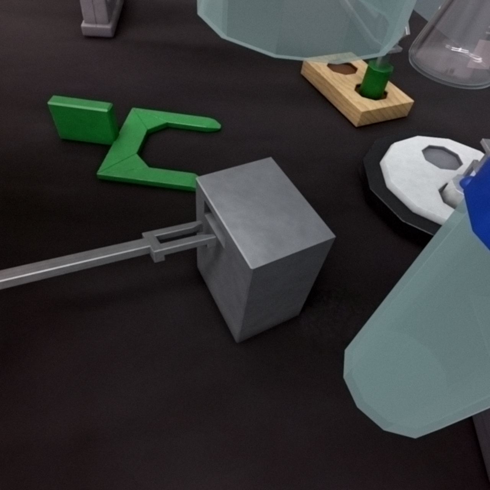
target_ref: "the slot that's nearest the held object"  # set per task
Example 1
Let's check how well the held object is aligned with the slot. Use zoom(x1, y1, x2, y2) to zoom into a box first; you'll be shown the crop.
zoom(30, 150, 250, 370)
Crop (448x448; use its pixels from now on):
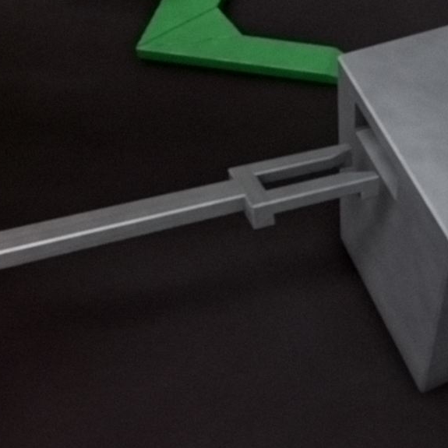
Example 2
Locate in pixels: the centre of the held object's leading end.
[363, 168]
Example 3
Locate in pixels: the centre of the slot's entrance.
[375, 150]
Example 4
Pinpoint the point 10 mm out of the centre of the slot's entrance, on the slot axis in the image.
[322, 167]
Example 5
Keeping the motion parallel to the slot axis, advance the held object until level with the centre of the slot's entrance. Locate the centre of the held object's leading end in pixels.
[379, 163]
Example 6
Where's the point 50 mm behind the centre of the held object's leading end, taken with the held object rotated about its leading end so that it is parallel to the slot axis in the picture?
[64, 268]
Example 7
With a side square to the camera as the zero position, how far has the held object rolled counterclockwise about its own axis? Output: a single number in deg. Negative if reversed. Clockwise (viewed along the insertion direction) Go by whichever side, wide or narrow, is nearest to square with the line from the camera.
-31
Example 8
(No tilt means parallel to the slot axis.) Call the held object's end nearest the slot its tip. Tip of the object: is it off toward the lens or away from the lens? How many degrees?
Away from the lens, 4°
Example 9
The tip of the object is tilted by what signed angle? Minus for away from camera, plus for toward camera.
-4°
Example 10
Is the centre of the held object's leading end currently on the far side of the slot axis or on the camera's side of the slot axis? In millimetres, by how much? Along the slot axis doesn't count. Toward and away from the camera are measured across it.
camera's side, 0.2 mm
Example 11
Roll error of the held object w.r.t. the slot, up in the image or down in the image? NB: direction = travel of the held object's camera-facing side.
up
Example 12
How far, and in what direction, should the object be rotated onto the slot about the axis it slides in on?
22 degrees clockwise
